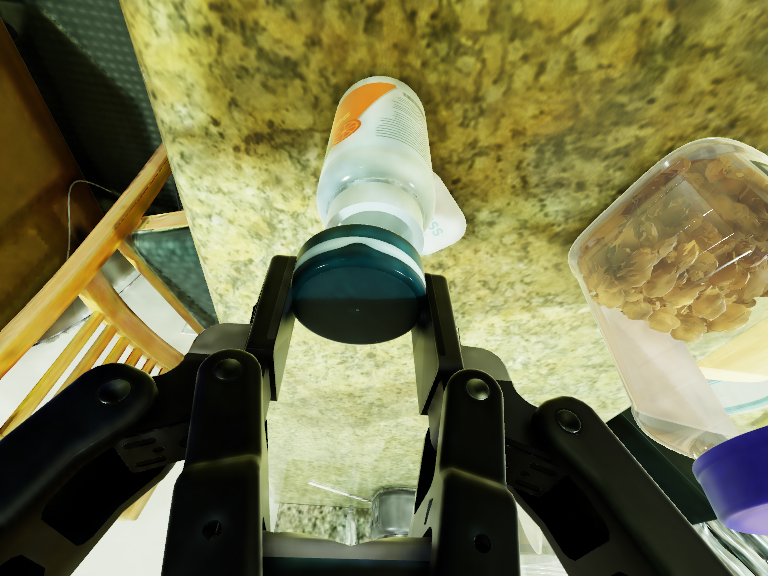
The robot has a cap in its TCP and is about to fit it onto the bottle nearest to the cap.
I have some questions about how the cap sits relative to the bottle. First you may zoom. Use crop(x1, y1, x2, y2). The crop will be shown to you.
crop(250, 100, 490, 340)
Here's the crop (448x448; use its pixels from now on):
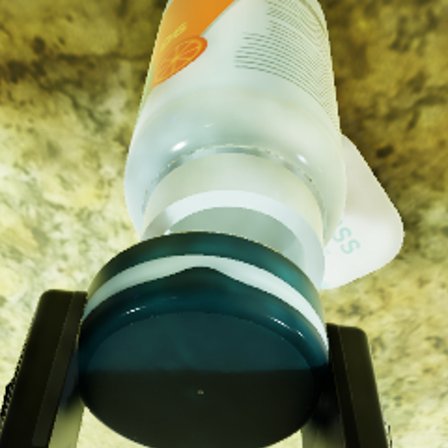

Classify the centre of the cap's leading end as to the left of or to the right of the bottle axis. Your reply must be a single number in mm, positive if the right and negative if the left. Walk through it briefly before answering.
Leading end at (205, 324), bottle at (231, 269)
Gap along the axis ≈ 25.1 mm
Pushed straight on, it lands at (214, 231)
Its miss has a component of 19.4 px to the left
Scale that way ≈ 5.03 px/mm
Offset = 19.4 / 5.03 = 3.9 mm
Answer: -3.9

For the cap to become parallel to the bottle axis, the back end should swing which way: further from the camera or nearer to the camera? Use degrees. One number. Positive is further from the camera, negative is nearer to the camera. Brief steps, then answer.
If it were straight, the cap would be seen about 46° from end-on
It's seen about 46° from end-on
Its back end leans 46 - 46 = 0°
Answer: 0

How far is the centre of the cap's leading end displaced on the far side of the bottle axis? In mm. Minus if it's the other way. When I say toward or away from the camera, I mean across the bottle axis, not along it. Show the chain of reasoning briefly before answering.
Leading end at (205, 324), bottle at (231, 269)
Gap along the axis ≈ 25.1 mm
Pushed straight on, it lands at (214, 231)
Its miss has a component of 36.7 px nearer to the camera
Scale that way ≈ 3.88 px/mm
Offset = 36.7 / 3.88 = 9.5 mm
Answer: -9.5
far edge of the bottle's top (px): (224, 333)
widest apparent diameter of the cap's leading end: 241 px
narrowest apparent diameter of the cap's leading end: 166 px
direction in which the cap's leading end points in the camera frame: [0.01, -0.75, 0.66]
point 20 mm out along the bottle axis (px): (225, 341)
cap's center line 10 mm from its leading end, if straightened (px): (200, 369)
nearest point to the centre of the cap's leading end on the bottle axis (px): (224, 362)
